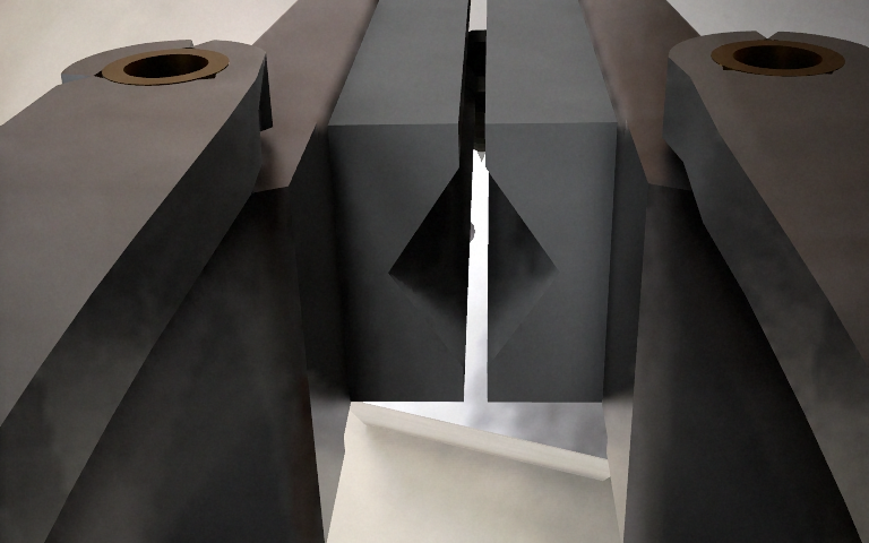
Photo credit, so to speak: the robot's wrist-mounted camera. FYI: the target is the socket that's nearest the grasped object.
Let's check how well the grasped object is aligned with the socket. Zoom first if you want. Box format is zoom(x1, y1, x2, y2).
zoom(370, 10, 640, 280)
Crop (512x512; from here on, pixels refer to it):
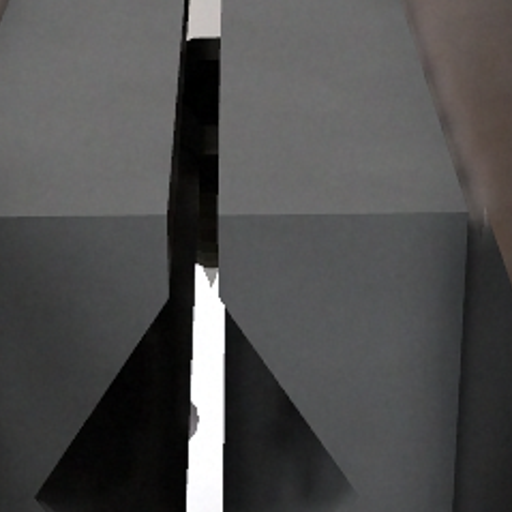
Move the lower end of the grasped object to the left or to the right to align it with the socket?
left
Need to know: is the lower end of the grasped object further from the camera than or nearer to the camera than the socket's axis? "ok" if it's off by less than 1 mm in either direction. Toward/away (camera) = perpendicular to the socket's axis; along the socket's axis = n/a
ok
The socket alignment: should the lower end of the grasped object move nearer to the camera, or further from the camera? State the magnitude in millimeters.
0 mm
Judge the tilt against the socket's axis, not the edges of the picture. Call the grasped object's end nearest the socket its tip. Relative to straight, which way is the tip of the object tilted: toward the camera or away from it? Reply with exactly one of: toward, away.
toward
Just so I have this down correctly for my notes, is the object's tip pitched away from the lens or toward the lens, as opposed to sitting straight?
Toward
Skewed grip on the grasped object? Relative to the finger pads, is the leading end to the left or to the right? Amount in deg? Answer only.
left, 0.2°
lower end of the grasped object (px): (211, 289)
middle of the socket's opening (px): (168, 419)
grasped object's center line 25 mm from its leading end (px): (208, 110)
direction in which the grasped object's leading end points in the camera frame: [0.05, 0.32, 0.95]
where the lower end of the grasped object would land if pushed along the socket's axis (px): (214, 414)
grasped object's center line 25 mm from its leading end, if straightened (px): (208, 135)
